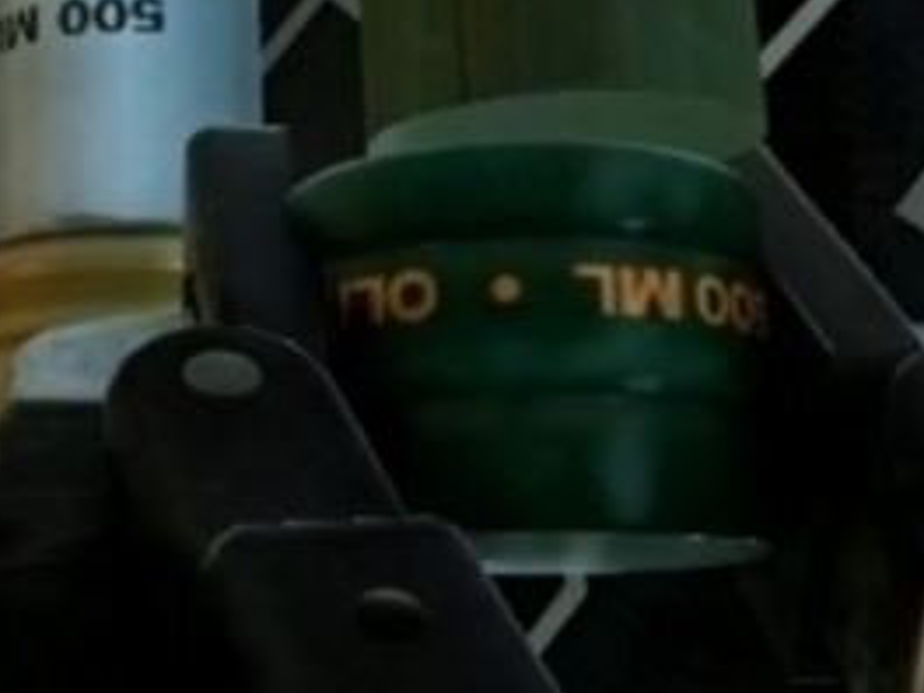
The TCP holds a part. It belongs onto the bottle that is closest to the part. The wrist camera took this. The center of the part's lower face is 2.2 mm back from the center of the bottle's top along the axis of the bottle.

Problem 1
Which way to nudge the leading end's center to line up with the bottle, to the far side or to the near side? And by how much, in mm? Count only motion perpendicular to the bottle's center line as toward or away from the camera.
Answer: Near side, 4.3 mm
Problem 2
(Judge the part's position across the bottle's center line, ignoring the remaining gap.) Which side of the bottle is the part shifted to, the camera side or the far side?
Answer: The far side, 4.3 mm.
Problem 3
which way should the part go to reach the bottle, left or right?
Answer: right
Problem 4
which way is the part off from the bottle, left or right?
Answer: left
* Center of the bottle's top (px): (564, 143)
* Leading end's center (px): (513, 194)
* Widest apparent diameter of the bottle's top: 405 px
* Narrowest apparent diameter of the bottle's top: 95 px
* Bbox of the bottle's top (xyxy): [365, 91, 770, 188]
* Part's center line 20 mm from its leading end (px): (529, 504)
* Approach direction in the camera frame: [-0.01, -0.95, 0.32]
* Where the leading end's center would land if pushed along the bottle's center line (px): (511, 162)
